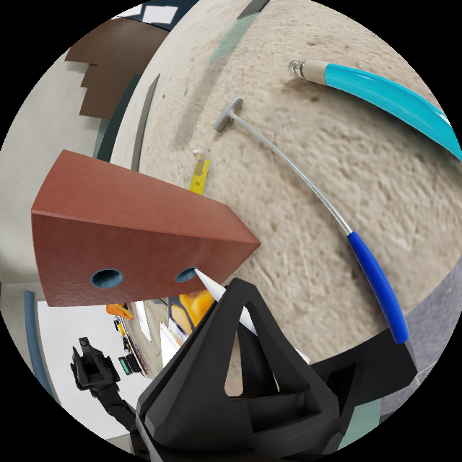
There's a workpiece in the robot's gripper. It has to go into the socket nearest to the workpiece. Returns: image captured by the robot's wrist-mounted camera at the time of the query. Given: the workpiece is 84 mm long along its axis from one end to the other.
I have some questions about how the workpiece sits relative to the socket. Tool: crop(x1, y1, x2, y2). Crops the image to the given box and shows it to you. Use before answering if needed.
crop(150, 220, 250, 320)
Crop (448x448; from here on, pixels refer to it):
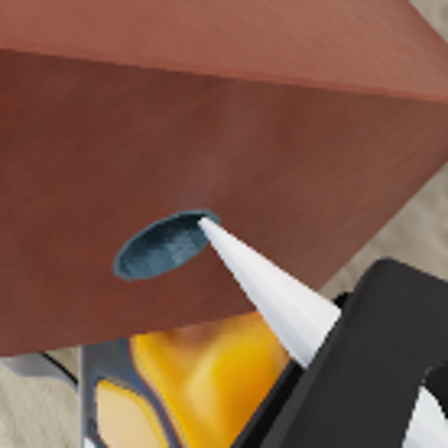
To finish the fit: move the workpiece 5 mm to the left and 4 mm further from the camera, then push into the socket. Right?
No. Tilt the workpiece's back end 14° to the left and 16° nearer to the camera, pivoting on its leading end. Then make that move, and push it straight in.
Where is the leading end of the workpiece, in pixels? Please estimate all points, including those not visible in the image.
(201, 219)
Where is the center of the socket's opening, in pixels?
(166, 246)
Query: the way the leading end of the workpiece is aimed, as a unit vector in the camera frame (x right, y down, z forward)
[-0.72, -0.68, 0.15]
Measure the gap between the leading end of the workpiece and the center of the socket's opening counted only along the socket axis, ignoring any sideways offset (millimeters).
1
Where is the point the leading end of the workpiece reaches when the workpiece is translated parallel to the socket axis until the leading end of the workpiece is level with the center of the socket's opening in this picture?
(196, 211)
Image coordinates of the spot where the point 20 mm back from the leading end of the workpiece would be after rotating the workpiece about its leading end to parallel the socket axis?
(293, 369)
